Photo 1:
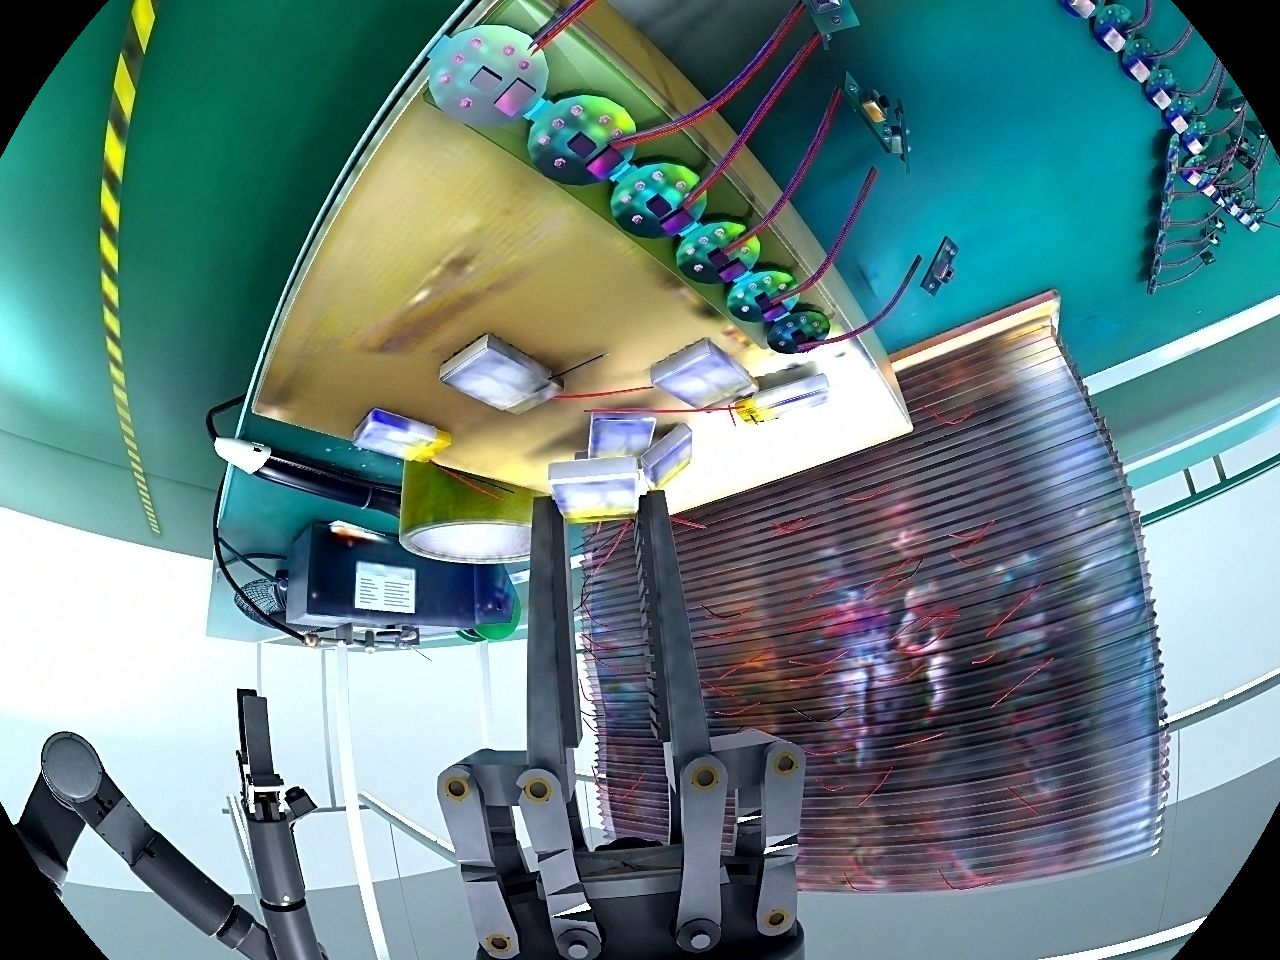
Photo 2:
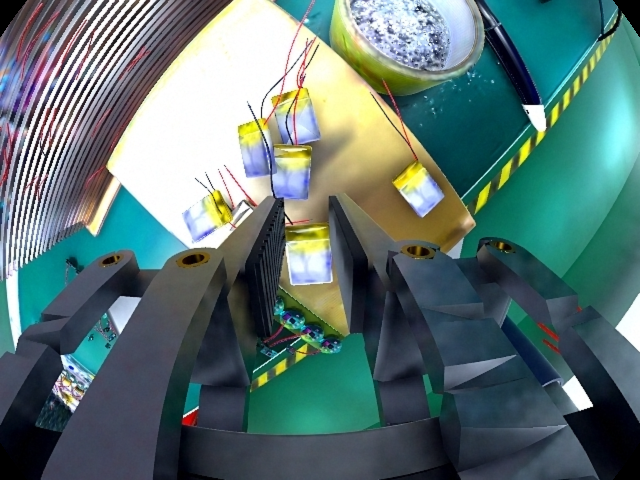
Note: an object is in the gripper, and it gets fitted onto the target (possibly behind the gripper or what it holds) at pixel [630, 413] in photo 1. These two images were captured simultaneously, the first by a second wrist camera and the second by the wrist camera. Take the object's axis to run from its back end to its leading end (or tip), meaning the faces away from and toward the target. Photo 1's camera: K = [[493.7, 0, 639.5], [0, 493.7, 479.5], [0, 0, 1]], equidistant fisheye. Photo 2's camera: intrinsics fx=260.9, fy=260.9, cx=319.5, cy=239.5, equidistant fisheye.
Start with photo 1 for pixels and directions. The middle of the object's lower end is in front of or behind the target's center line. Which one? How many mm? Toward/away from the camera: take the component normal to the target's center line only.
1 mm in front
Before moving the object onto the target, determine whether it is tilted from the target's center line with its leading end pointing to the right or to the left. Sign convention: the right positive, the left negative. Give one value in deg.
+0.2
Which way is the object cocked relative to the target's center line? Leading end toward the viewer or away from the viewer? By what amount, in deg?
3.4° away
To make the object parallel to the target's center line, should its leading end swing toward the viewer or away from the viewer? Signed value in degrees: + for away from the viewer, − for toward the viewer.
-3.4
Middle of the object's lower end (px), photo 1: (639, 512)
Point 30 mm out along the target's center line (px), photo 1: (639, 502)
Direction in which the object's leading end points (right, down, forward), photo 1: [-0.09, -0.91, 0.41]
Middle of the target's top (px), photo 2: (285, 186)
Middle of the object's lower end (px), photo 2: (279, 201)
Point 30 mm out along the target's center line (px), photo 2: (279, 197)
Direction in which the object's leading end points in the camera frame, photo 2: [-0.05, -0.42, 0.91]
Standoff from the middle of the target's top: 34 mm
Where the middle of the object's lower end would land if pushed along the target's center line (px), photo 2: (286, 187)
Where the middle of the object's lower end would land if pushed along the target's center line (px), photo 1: (629, 412)
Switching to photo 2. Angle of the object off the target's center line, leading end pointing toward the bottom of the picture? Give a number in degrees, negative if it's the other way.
-3.3
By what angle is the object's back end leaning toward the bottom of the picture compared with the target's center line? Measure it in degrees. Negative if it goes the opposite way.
+3.3
